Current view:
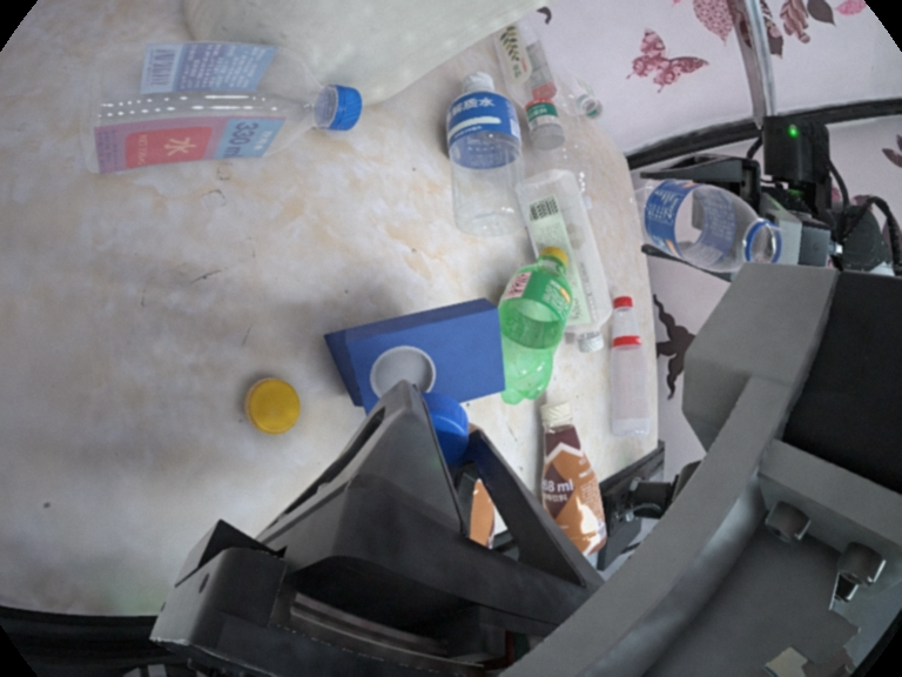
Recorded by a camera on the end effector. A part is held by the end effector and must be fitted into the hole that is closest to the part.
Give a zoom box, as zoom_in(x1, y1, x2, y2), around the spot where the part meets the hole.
zoom_in(330, 290, 510, 470)
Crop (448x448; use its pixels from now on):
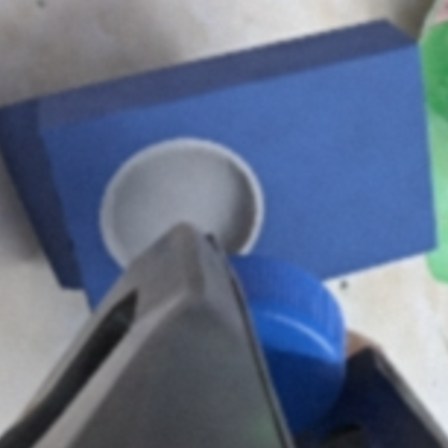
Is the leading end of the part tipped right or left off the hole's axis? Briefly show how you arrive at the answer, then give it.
Leading end at (248, 331)
10 mm back along its center line: (244, 376)
If it were straight, that would be at (262, 368)
The difference has a component of 20.3 px left
At about 6.91 px/mm, that's 20.3 / 6.91 = 2.9 mm
Its back end leans asin(2.9 / 10) = 17° that way, so its leading end points right
Answer: right
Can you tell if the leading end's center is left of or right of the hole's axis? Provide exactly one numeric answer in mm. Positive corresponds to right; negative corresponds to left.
3.8
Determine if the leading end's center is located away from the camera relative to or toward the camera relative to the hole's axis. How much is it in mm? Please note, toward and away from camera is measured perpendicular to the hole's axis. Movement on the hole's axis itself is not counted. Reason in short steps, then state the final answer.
Leading end at (248, 331), hole at (182, 215)
Gap along the axis ≈ 48.0 mm
Pushed straight in, it lands at (197, 199)
Its miss has a component of 10.7 px toward the camera
Scale that way ≈ 4.47 px/mm
Offset = 10.7 / 4.47 = 2.4 mm
Answer: toward, 2.4 mm
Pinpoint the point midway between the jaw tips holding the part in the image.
(264, 327)
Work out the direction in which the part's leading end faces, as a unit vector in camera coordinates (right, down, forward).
[0.01, -0.47, 0.88]
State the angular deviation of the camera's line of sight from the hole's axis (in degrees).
27 degrees
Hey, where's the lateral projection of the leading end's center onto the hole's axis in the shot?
(229, 351)
